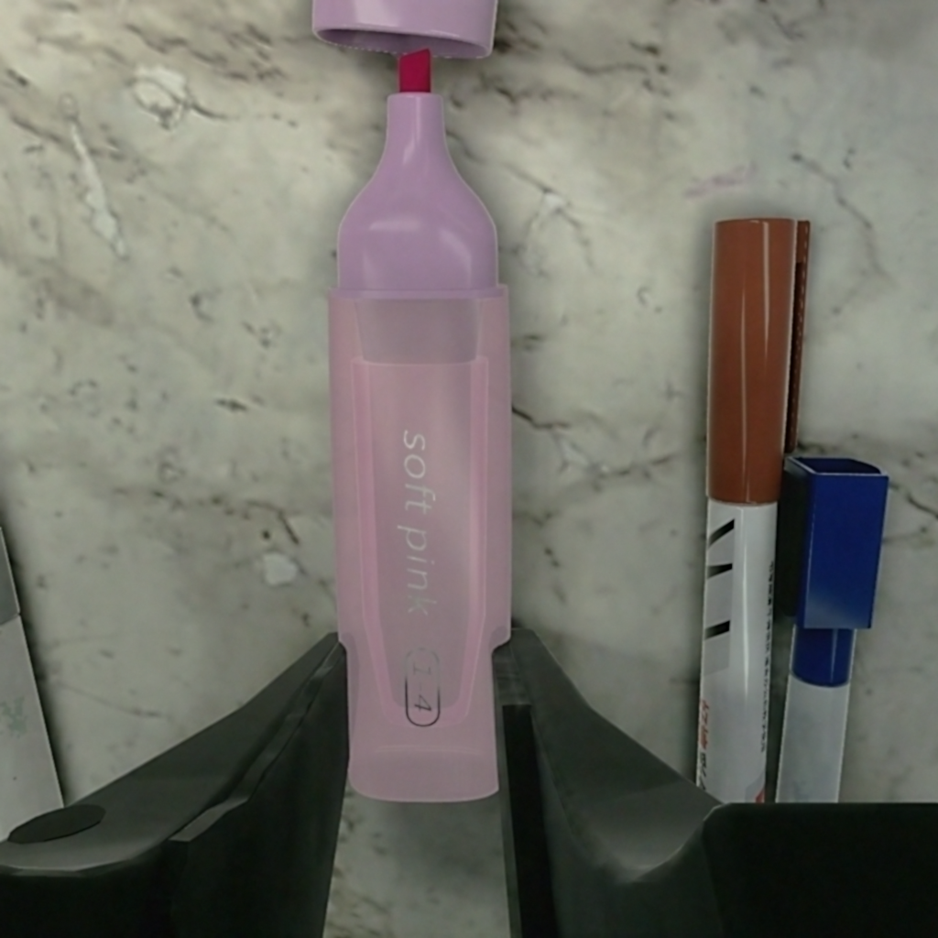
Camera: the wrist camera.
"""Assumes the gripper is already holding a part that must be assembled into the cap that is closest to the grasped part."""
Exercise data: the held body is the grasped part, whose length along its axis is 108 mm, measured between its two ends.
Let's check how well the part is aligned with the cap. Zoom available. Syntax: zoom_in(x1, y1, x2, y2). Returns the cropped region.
zoom_in(190, 0, 550, 360)
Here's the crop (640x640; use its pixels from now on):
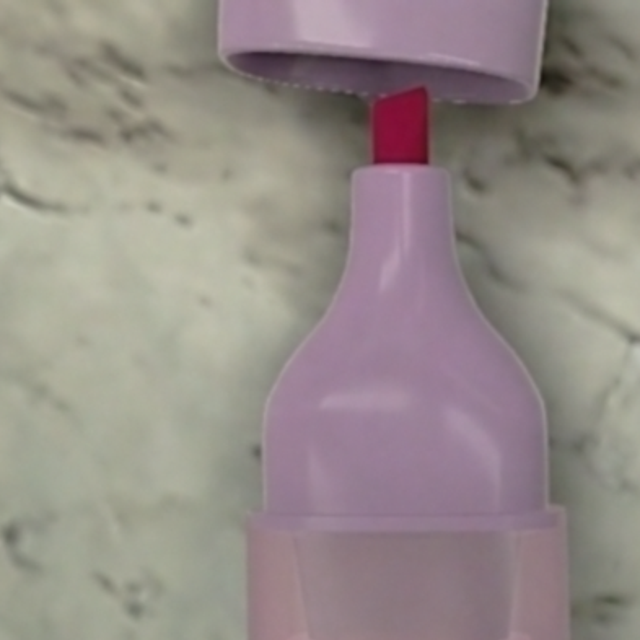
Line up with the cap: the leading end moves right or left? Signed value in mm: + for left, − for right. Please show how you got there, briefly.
Leading end at (399, 85), cap at (380, 77)
Gap along the axis ≈ 1.1 mm
Pushed straight in, it lands at (401, 69)
Its miss has a component of 20.4 px right
Scale that way ≈ 13.64 px/mm
Offset = 20.4 / 13.64 = 1.5 mm
Answer: 1.5
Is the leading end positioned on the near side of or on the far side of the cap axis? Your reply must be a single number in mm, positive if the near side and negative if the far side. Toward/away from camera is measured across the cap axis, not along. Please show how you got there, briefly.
Leading end at (399, 85), cap at (380, 77)
Gap along the axis ≈ 1.1 mm
Pushed straight in, it lands at (401, 69)
Its miss has a component of 10.6 px to the near side
Scale that way ≈ 2.62 px/mm
Offset = 10.6 / 2.62 = 4.0 mm
Answer: 4.0
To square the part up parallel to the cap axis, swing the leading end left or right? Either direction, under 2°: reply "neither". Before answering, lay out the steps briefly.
Leading end at (399, 85)
30 mm back along its center line: (407, 504)
If it were straight, that would be at (371, 503)
The difference has a component of 36.6 px right
At about 12.96 px/mm, that's 36.6 / 12.96 = 2.8 mm
Its rear end leans asin(2.8 / 30) = 5° that way, so its leading end points left
Answer: right
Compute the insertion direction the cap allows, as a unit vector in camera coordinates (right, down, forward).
[0.09, -0.97, -0.25]
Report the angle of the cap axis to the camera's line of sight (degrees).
80
